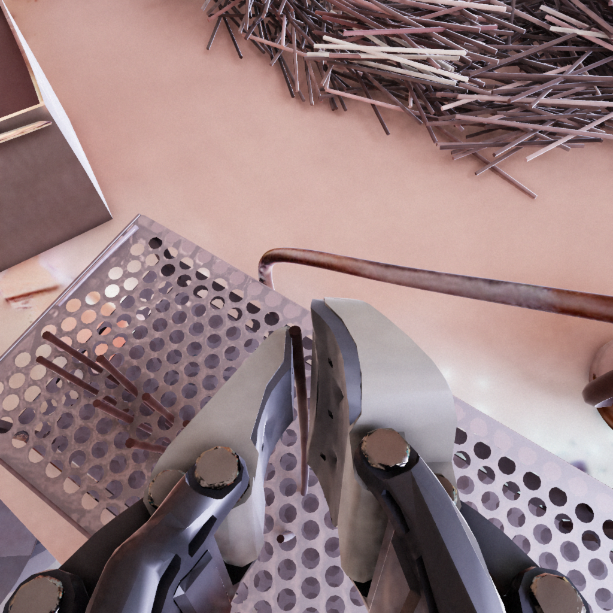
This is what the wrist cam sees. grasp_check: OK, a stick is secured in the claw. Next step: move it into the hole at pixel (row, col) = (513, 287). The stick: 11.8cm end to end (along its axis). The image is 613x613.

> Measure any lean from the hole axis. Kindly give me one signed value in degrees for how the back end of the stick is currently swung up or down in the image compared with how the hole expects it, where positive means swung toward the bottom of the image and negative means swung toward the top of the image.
-16°
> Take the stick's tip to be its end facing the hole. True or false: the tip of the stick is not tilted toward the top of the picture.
True
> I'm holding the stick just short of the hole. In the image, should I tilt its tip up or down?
Up
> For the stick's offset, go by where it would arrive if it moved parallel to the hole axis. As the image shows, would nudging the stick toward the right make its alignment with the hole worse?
Yes
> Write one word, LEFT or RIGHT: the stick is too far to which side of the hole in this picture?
RIGHT
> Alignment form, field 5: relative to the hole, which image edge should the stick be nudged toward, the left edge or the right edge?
Left edge
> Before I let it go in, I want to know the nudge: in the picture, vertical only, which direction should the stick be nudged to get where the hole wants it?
Down
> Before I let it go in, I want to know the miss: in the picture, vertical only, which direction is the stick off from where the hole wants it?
Up
